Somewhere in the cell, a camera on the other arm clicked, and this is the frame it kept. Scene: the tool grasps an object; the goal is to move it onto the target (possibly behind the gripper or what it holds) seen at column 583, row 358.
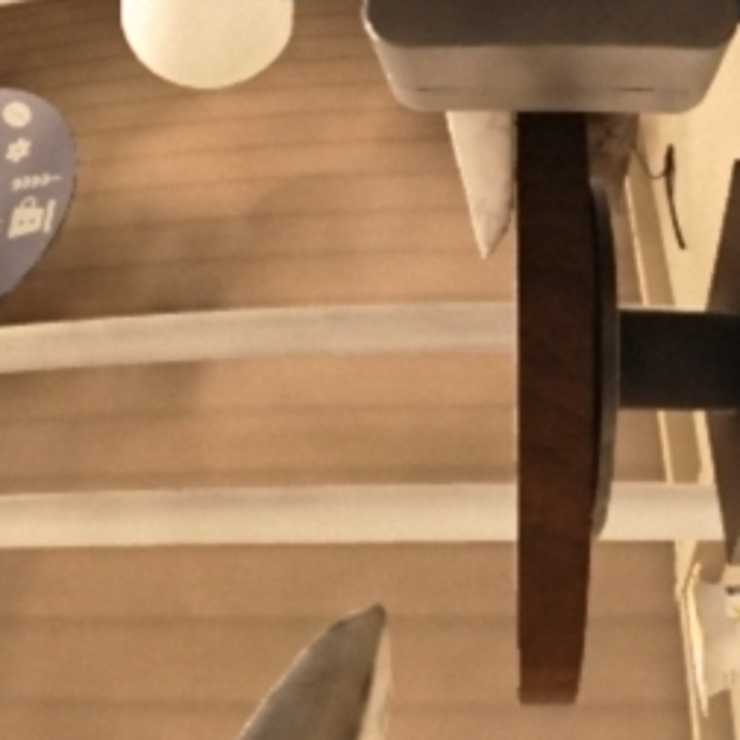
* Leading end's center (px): (568, 374)
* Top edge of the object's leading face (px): (566, 59)
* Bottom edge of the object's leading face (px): (566, 688)
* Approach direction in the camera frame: [1.00, 0.00, 0.00]
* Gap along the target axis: 3.6 mm
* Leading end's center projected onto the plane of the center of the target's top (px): (586, 375)
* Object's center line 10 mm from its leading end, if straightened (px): (520, 374)
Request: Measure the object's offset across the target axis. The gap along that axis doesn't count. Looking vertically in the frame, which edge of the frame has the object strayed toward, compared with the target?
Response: The bottom edge
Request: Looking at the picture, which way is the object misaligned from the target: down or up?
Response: Down
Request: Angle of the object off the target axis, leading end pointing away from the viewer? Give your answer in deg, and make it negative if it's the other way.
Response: -1
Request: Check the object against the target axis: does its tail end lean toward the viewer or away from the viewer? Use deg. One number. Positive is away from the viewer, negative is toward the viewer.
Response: 1
